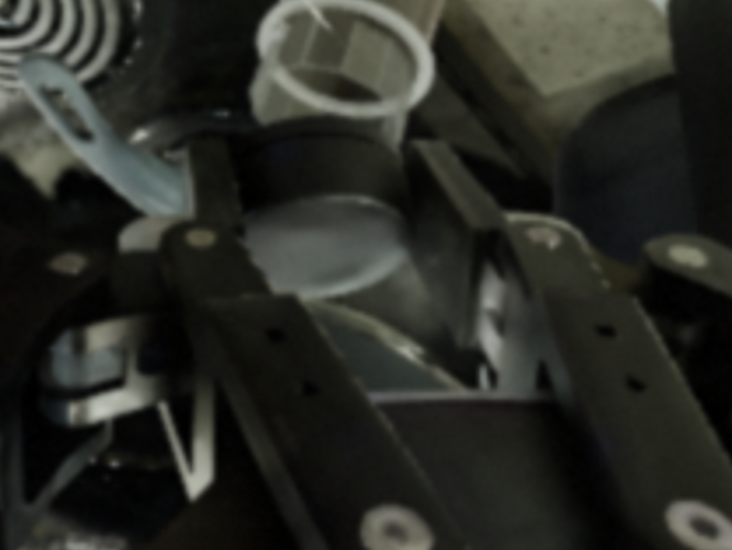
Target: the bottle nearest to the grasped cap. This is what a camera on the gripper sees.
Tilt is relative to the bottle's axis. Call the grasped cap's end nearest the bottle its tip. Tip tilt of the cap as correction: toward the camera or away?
As correction, the tip should be tilted 6° toward the camera.

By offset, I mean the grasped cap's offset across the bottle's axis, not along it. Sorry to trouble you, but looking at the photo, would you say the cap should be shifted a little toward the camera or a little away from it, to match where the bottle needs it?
toward

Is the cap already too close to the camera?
No

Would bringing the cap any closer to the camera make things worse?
No

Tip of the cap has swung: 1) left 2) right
1

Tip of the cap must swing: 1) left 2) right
2
